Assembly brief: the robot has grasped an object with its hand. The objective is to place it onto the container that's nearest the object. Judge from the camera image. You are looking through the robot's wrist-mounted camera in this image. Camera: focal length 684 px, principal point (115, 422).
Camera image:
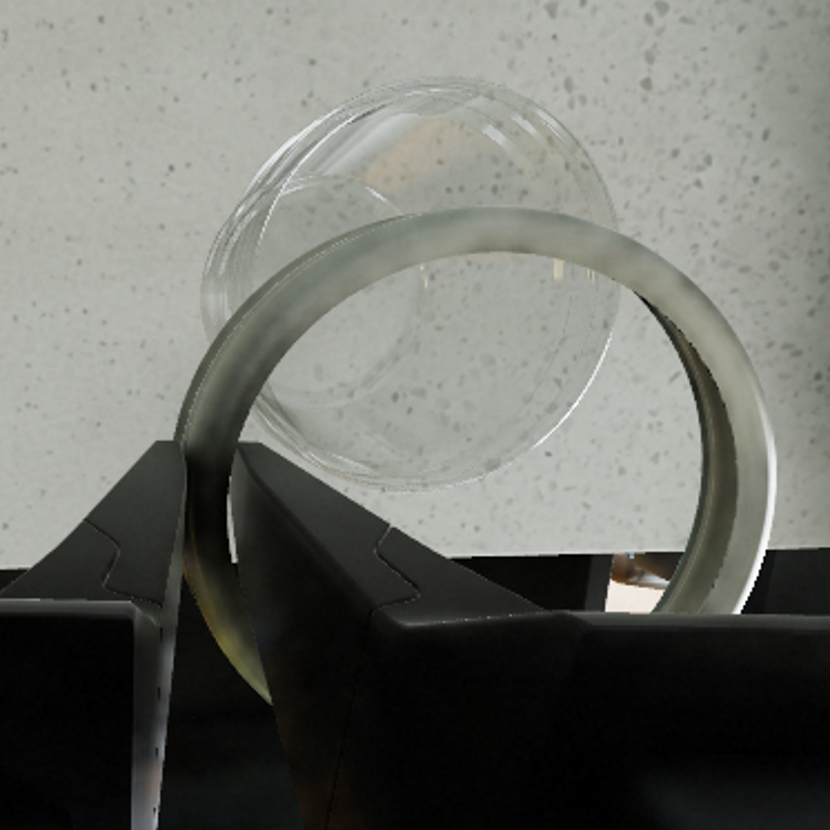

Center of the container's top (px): (438, 295)
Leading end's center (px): (434, 485)
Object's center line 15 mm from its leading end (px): (479, 509)
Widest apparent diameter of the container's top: 425 px
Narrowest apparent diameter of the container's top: 375 px
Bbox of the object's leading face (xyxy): [168, 210, 707, 732]
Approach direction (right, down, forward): [-0.12, -0.18, 0.98]
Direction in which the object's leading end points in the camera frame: [0.03, -0.14, 0.99]
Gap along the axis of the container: 27 mm
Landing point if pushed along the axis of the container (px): (360, 451)
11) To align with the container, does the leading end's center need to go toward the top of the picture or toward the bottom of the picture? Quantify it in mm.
Up, 34 mm
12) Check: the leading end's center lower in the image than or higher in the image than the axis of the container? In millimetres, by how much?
Lower, 34 mm
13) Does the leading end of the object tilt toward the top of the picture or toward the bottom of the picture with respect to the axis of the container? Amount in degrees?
Down, 1 degree
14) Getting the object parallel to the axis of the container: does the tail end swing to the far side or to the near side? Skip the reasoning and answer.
Far side
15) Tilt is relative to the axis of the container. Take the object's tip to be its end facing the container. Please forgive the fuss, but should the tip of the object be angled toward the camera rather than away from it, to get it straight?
Yes
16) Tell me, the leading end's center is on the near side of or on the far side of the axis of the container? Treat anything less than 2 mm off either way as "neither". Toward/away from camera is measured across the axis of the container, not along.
Near side
